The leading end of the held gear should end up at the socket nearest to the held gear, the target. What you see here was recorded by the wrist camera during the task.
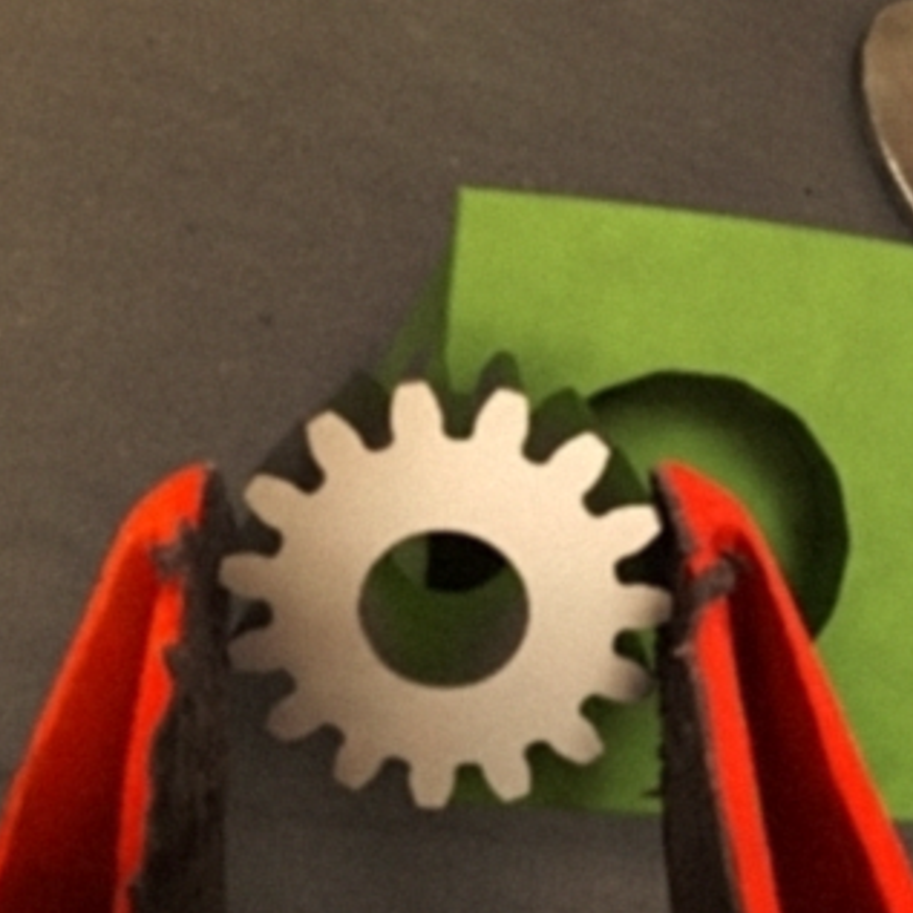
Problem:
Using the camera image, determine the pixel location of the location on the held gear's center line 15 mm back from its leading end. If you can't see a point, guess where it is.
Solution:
x=447, y=573
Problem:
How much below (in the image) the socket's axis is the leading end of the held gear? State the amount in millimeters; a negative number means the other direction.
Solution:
-3.5
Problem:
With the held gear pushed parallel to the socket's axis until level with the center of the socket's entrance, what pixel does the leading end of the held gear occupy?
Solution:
x=453, y=520
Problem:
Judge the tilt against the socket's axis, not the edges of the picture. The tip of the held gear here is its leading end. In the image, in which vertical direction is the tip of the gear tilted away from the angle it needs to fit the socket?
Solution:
Up
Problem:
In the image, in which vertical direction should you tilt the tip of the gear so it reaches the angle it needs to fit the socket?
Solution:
Down
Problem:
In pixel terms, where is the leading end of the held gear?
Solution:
x=451, y=530
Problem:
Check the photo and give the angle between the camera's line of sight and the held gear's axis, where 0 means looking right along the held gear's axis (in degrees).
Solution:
17
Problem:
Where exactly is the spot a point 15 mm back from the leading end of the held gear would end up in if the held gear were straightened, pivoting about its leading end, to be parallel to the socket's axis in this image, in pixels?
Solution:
x=446, y=551
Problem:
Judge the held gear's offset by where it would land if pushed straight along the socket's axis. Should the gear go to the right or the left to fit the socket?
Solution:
It should go to the right.
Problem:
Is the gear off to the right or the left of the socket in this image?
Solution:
The left
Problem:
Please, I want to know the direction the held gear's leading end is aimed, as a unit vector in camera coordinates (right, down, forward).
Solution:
[-0.04, -0.30, 0.95]
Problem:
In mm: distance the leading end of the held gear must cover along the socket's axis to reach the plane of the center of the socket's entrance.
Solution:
Can't tell exactly from nearly end-on: roughly 5 to 20 mm. A side view would settle it.
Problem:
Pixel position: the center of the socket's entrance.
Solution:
x=683, y=547
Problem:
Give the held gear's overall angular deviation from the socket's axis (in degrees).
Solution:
9
